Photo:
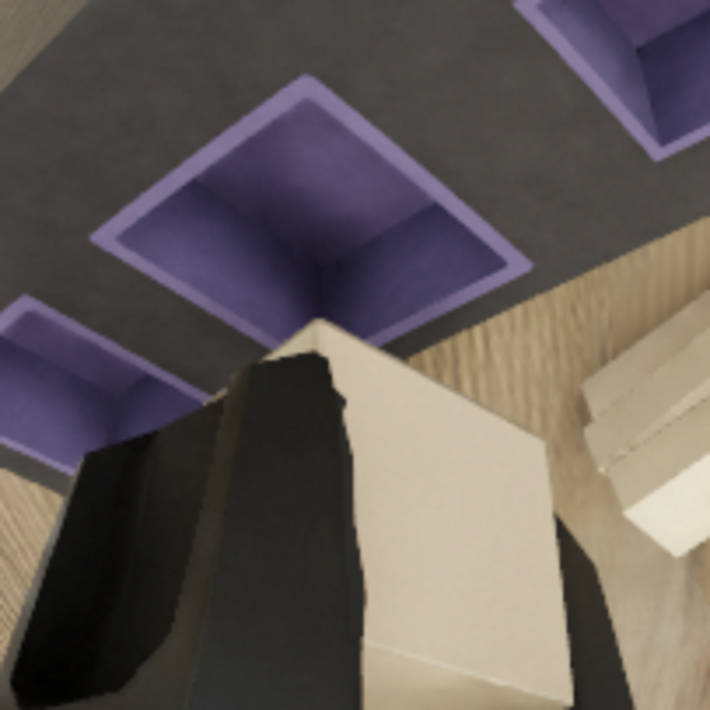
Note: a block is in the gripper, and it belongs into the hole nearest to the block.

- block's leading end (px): (343, 439)
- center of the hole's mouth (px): (311, 248)
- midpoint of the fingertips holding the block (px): (362, 474)
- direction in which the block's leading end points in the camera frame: [-0.01, -0.87, 0.49]
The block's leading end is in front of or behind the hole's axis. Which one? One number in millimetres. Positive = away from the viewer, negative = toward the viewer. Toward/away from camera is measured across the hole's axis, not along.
0
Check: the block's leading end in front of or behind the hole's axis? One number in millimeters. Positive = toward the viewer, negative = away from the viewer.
0
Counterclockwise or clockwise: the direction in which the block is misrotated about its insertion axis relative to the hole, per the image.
counterclockwise
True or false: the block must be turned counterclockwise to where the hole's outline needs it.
False
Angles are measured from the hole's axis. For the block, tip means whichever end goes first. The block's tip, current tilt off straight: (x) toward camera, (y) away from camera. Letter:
y
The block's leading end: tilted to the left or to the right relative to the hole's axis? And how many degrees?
3° left
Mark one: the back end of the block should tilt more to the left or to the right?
left
